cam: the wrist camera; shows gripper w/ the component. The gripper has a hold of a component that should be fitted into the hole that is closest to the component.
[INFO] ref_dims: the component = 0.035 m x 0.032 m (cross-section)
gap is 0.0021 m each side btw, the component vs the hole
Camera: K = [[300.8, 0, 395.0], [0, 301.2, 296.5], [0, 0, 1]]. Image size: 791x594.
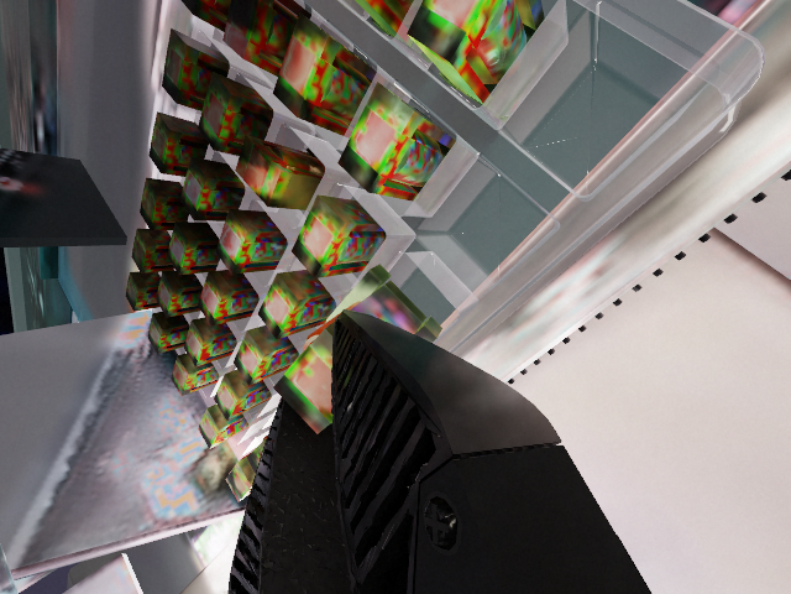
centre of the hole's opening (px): [402, 310]
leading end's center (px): [391, 315]
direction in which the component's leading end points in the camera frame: [0.36, -0.33, 0.87]
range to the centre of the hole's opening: 13.9 cm
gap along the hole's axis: 10.6 mm
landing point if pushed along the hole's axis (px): [403, 310]
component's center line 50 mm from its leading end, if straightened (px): [297, 352]
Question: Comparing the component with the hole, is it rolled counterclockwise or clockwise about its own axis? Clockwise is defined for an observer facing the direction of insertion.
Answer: clockwise
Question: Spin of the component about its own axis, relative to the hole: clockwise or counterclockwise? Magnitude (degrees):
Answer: clockwise, 4°
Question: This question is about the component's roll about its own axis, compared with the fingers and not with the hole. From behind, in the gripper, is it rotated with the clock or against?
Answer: with
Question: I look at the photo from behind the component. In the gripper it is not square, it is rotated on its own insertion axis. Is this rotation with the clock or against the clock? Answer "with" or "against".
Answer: with
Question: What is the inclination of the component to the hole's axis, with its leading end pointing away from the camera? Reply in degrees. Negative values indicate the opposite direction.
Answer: 6
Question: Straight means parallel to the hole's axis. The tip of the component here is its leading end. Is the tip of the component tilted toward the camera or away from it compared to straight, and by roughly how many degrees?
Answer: Away from the camera, 6°
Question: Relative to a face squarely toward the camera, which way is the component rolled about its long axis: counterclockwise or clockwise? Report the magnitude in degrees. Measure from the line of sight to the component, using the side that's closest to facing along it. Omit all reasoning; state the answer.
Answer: clockwise, 1°
